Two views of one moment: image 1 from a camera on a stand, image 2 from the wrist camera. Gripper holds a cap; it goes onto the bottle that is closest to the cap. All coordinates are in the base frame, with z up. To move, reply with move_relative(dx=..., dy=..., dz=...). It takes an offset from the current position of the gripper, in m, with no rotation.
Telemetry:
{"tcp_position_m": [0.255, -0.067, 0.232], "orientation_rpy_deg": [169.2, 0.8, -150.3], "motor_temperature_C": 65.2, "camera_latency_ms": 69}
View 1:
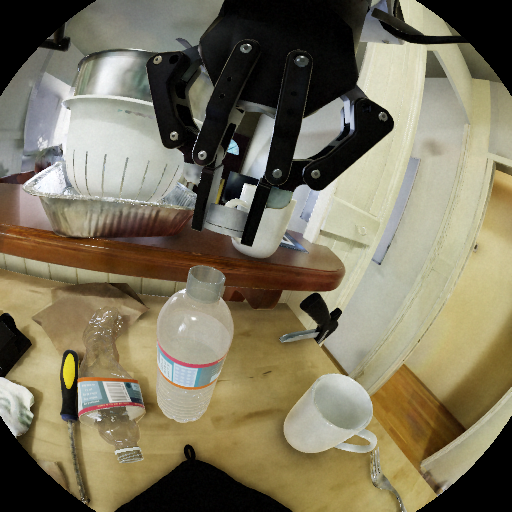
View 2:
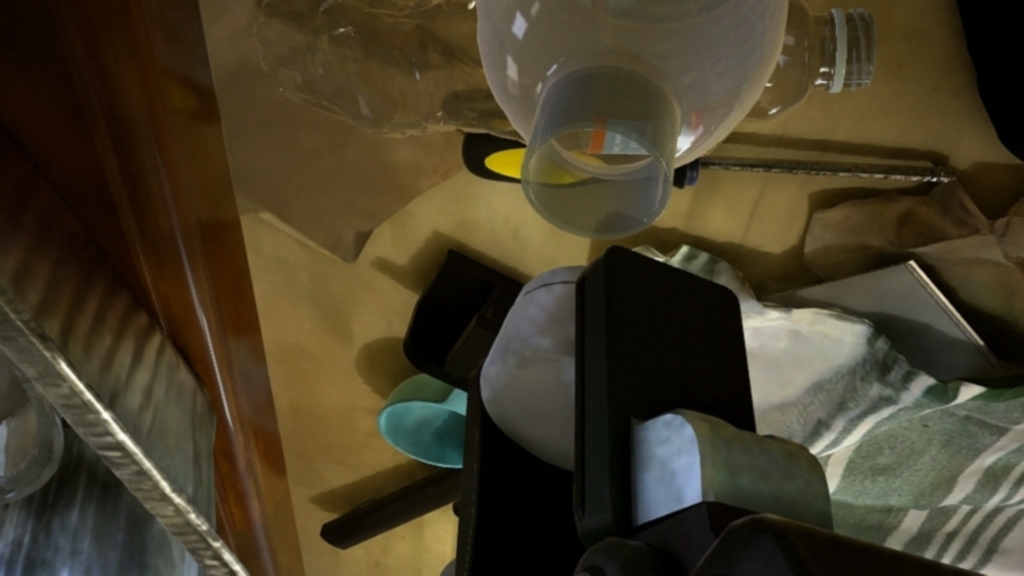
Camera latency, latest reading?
69 ms
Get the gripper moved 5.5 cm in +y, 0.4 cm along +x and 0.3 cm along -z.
move_relative(dx=0.004, dy=0.055, dz=-0.003)
